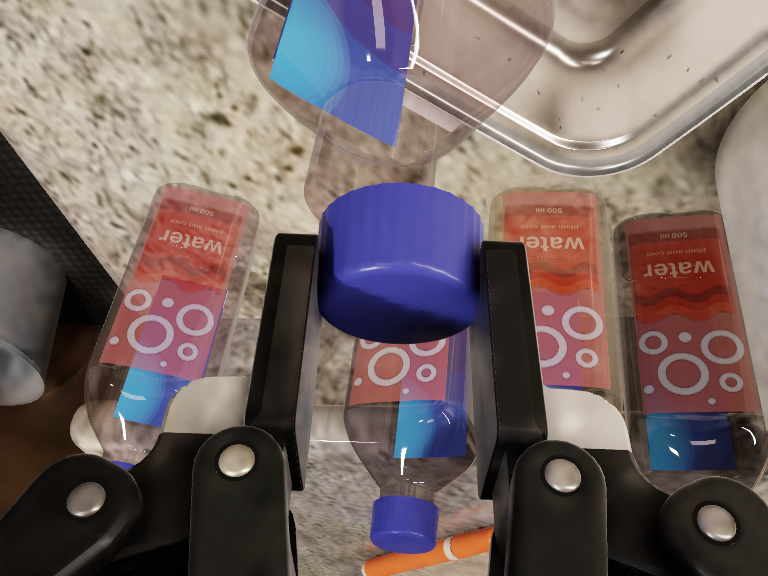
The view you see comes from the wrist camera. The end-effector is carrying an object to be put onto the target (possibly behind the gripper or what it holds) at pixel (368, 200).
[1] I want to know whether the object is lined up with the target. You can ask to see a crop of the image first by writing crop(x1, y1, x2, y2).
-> crop(170, 80, 580, 490)
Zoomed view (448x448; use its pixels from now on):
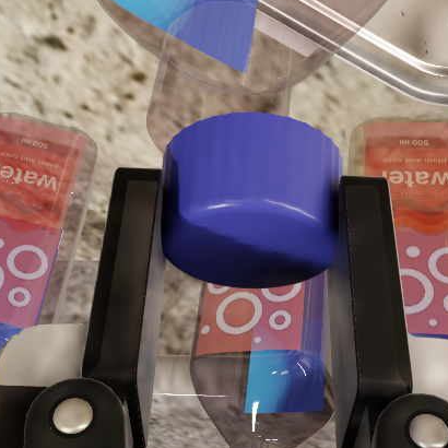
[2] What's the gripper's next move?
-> Swing the object's back end 4° to the left and 6° nearer to the camera, pivoting on its leading end. Move the object 7.1 mm to the left and 2.4 mm further from the camera. Then push it straight on.
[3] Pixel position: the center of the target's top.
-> (216,131)
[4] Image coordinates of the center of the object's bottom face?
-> (252,166)
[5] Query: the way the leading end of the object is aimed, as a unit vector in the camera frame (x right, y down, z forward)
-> [0.04, -0.87, 0.49]
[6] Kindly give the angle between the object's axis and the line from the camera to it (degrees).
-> 56°
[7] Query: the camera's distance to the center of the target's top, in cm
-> 14.9 cm
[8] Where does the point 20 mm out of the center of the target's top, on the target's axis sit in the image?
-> (202,220)
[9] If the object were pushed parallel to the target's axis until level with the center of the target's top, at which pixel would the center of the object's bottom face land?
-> (257,128)
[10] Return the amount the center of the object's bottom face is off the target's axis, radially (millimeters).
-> 7.5 mm
